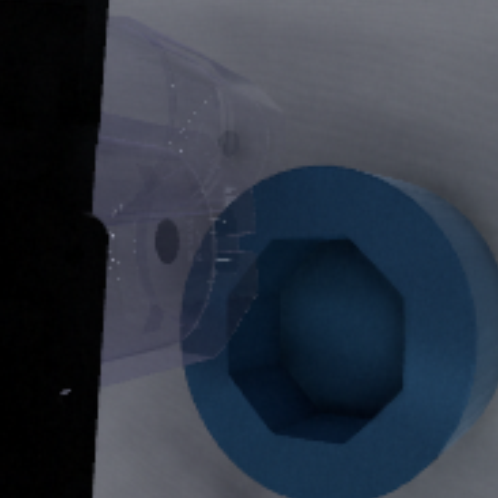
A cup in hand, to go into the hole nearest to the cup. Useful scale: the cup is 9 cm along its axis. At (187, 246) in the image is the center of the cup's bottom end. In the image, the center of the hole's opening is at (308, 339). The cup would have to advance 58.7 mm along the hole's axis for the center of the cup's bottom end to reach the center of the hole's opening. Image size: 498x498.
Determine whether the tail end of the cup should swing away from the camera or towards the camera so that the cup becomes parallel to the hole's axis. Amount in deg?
15 degrees towards

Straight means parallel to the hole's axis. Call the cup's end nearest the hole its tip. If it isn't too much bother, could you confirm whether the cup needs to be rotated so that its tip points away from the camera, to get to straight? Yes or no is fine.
Yes
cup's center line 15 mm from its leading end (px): (142, 247)
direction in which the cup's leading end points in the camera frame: [0.89, 0.00, 0.46]
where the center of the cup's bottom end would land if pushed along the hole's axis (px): (293, 247)
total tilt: 15 degrees
